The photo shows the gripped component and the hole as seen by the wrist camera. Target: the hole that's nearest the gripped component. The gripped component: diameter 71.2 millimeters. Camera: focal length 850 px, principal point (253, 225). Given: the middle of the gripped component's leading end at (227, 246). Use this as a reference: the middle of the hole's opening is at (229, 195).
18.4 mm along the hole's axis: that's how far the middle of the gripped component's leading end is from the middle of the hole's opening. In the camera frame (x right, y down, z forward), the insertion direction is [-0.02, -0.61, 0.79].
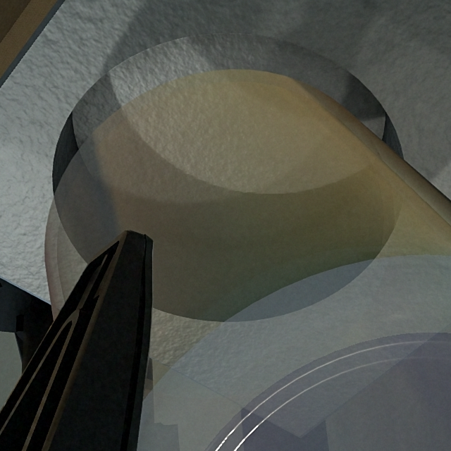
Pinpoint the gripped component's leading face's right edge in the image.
(393, 230)
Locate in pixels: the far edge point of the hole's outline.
(229, 322)
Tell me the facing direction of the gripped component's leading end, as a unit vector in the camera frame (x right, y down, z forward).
[-0.25, -0.38, 0.89]
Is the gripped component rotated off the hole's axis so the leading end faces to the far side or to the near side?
far side
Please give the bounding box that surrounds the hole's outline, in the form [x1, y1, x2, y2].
[52, 34, 405, 321]
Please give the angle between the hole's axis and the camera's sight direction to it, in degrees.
36°
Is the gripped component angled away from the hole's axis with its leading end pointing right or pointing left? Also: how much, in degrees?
left, 13°
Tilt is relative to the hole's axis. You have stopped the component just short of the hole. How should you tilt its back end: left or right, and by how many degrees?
Left, 13°
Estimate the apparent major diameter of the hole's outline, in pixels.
353 px
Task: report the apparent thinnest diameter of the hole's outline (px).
287 px
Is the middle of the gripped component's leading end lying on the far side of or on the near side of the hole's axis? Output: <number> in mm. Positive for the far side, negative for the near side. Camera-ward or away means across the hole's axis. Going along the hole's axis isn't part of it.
-0.8
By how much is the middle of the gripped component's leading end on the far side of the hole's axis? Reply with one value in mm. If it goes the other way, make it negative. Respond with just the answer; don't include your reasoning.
-0.8
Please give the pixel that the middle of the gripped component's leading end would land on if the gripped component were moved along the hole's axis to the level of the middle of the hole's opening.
(227, 192)
